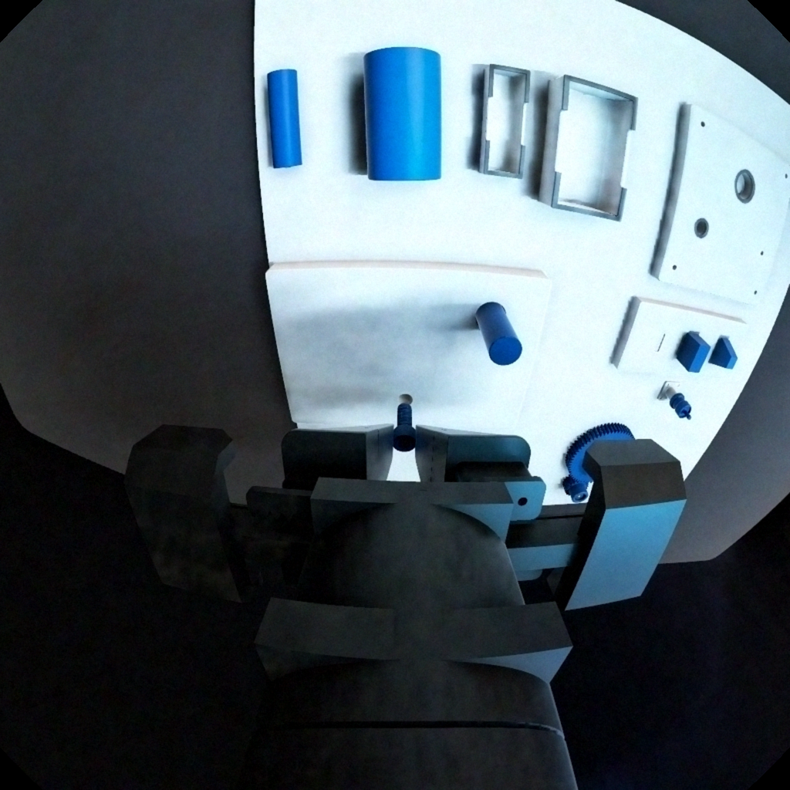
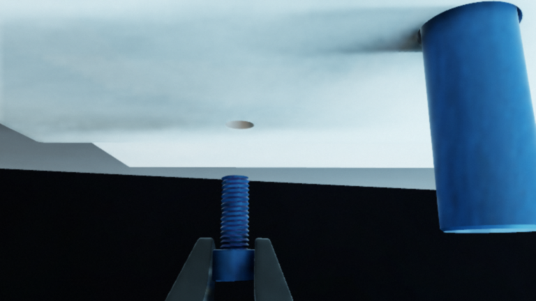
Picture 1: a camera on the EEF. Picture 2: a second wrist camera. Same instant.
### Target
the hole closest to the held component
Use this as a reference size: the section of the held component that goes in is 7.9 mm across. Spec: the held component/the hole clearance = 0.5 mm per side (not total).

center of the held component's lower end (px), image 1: (404, 408)
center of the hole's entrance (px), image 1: (405, 400)
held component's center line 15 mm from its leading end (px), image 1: (404, 426)
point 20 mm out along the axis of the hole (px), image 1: (404, 422)
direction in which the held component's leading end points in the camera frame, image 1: [0.03, -0.61, 0.80]
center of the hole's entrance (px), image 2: (239, 125)
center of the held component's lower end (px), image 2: (235, 177)
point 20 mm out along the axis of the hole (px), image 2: (238, 188)
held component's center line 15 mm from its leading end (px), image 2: (234, 231)
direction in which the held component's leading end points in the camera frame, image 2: [-0.01, -0.97, 0.25]
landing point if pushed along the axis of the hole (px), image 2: (236, 116)
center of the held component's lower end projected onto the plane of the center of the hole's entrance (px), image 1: (404, 388)
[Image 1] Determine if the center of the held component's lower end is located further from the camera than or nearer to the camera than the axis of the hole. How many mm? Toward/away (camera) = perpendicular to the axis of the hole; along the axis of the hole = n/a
nearer, 8.8 mm
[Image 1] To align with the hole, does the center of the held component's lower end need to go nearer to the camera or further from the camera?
further
